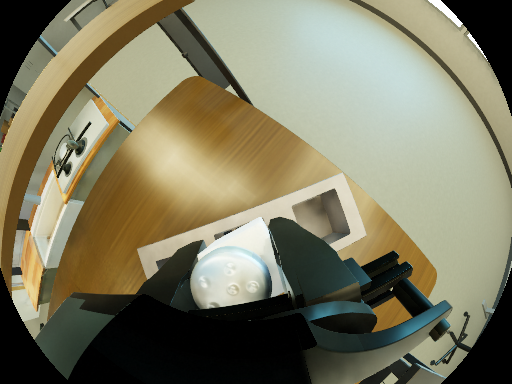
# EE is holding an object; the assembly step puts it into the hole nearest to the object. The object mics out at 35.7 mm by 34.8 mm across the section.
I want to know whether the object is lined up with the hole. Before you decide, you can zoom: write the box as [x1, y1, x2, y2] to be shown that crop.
[160, 170, 300, 310]
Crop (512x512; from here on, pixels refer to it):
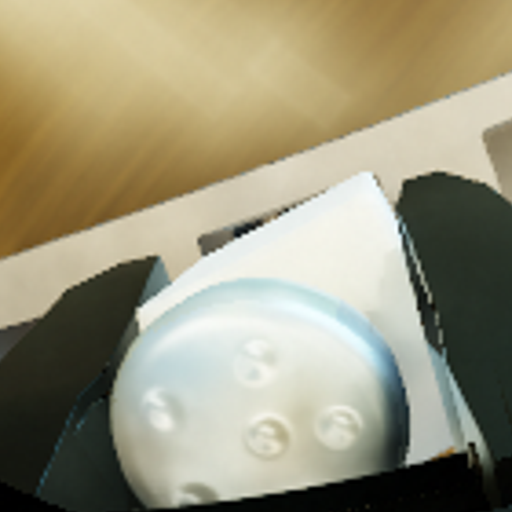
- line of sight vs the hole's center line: 9°
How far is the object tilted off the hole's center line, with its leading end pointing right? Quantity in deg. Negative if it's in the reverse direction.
-1
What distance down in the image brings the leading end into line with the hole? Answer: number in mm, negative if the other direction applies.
-1
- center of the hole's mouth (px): (316, 296)
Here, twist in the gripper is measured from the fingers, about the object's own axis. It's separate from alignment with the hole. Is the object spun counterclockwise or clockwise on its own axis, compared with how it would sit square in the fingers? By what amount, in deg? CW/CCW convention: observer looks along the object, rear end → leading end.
counterclockwise, 14°
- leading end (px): (327, 300)
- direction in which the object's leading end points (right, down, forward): [0.00, 0.16, 0.99]
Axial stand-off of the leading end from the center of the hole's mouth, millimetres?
Hard to tell when looking along the axis: roughly 0 to 7 mm. A look from the side would settle it.
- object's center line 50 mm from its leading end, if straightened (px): (306, 369)
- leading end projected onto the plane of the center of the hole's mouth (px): (328, 299)
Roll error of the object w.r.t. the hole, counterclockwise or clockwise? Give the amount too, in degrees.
counterclockwise, 8°
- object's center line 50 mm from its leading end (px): (313, 377)
